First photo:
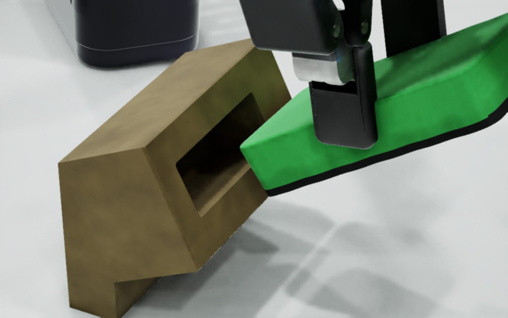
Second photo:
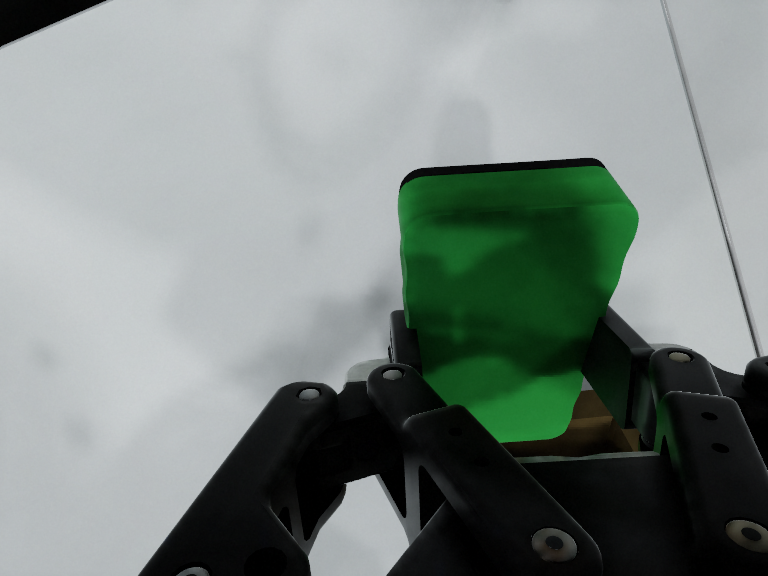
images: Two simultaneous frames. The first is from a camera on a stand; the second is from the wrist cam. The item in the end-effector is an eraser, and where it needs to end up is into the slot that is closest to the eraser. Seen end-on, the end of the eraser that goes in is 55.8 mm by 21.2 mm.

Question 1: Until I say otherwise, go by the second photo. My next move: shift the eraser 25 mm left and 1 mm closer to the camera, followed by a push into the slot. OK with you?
No. That move goes the wrong way. Swing the eraser's back end 3 degrees left and 7 degrees farther from the camera, pivoting on its leading end. Move the eraser 25 mm right and 1 mm closer to the camera. Then push it straight in.
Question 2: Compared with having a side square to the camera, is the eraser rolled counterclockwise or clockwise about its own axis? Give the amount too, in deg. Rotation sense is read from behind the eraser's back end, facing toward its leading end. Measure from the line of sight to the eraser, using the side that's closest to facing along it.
Counterclockwise, 16 degrees
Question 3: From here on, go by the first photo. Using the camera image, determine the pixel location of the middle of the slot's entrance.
(226, 153)
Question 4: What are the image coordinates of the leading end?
(282, 142)
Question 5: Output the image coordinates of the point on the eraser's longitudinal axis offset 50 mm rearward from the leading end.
(389, 105)
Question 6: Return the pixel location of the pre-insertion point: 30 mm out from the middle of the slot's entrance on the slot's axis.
(294, 141)
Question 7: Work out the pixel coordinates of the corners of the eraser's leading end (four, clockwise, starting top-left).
(236, 147), (300, 89), (326, 138), (263, 198)
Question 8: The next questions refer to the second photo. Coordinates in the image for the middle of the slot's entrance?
(550, 446)
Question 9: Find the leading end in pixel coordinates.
(482, 419)
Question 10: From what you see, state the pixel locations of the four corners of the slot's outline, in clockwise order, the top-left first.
(468, 429), (614, 415), (640, 463), (480, 479)
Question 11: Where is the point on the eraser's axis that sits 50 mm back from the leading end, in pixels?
(494, 329)
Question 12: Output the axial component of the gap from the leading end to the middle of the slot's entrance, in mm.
7 mm
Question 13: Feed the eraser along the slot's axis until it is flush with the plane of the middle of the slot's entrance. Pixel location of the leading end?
(481, 431)
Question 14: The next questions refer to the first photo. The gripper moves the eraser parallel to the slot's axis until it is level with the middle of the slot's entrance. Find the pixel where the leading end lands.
(266, 145)
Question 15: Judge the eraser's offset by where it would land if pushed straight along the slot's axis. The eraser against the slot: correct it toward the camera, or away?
toward the camera
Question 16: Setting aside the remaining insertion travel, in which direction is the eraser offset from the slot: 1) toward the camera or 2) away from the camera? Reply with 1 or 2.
2
